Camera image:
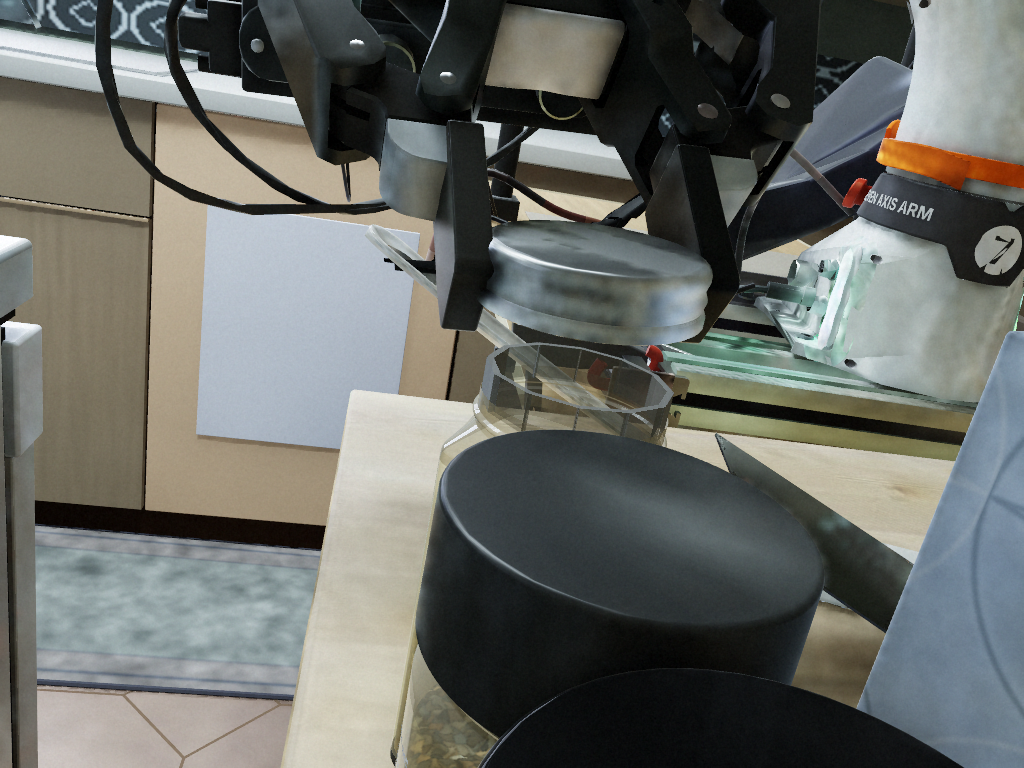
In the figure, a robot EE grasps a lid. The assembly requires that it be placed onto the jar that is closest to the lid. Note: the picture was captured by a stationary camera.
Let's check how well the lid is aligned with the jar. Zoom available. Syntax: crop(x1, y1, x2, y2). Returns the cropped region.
crop(400, 170, 840, 610)
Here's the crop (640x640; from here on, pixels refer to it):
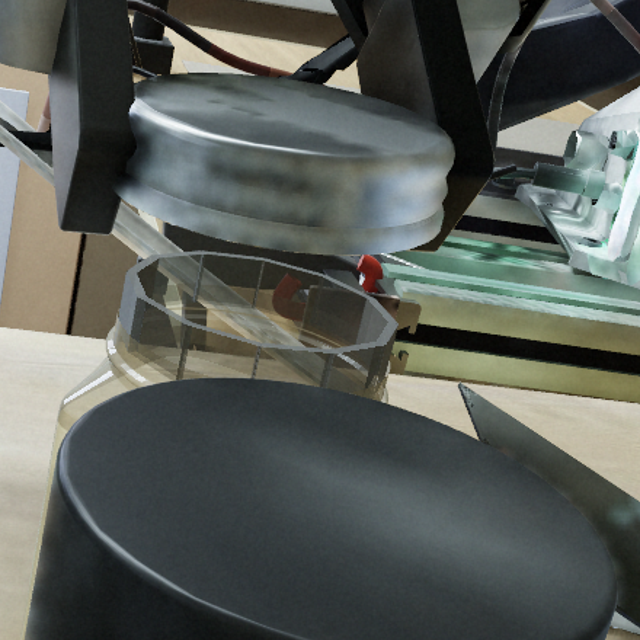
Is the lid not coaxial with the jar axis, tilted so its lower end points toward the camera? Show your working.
If it were straight, the lid would be seen about 76° from end-on
It's seen about 74° from end-on
Its top leans 76 - 74 = 2° toward the camera, so its lower end points away from the camera
=> No
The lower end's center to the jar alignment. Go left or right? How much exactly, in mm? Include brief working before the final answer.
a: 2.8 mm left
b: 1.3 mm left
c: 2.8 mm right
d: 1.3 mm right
Lower end at (273, 196), jar at (261, 297)
Gap along the axis ≈ 15.4 mm
Pushed straight on, it lands at (250, 304)
Its miss has a component of 9.4 px left
Scale that way ≈ 7.28 px/mm
Offset = 9.4 / 7.28 = 1.3 mm
=> d
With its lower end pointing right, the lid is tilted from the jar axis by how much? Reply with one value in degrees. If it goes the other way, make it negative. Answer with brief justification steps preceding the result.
Lower end at (273, 196)
10 mm back along its center line: (285, 122)
If it were straight, that would be at (288, 122)
The difference has a component of 3.2 px left
At about 7.76 px/mm, that's 3.2 / 7.76 = 0.4 mm
Its top leans asin(0.4 / 10) = 2° that way, so its lower end points right
=> 2
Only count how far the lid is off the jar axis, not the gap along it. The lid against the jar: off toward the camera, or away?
toward the camera
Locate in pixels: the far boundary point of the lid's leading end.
(282, 154)
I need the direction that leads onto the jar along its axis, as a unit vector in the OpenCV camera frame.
[-0.17, 0.93, 0.34]
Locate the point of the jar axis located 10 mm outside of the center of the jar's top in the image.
(275, 229)
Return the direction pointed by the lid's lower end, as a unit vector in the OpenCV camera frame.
[-0.12, 0.92, 0.38]
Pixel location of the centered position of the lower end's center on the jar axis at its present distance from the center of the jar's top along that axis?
(283, 191)
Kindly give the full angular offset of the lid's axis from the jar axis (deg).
4 deg
